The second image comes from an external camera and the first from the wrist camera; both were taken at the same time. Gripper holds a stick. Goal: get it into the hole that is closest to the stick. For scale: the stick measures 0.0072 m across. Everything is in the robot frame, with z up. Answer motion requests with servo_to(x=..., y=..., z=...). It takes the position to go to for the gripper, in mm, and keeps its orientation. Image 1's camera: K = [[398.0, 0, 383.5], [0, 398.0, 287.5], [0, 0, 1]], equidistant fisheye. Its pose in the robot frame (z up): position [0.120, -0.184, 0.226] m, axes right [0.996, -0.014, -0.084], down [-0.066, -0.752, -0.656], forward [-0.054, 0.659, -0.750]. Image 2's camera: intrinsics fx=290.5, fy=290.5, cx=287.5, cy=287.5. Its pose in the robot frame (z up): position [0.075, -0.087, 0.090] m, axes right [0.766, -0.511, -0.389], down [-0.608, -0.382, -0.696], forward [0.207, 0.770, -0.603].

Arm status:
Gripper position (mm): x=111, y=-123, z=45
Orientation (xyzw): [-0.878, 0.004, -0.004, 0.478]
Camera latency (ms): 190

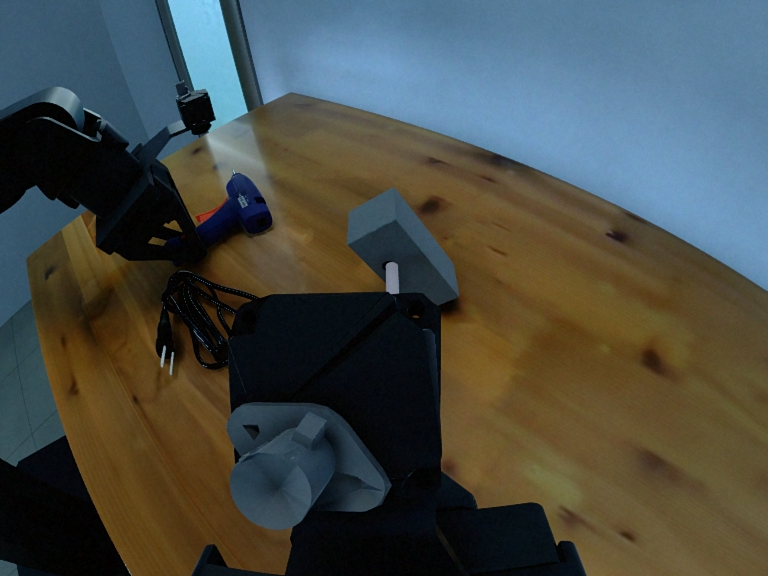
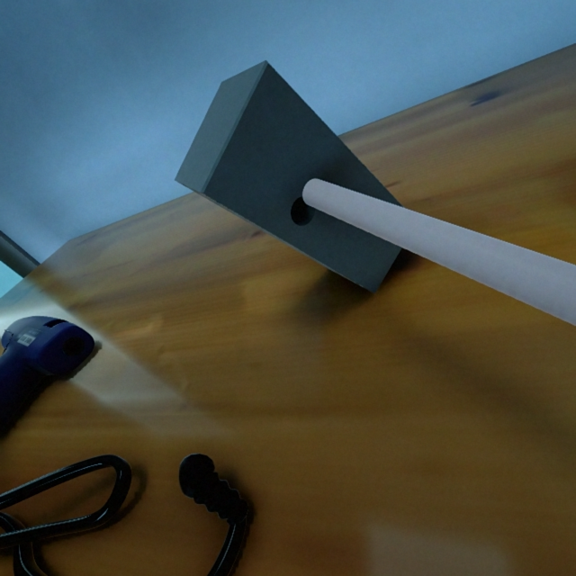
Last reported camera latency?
190 ms

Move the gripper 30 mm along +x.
servo_to(x=141, y=-123, z=45)
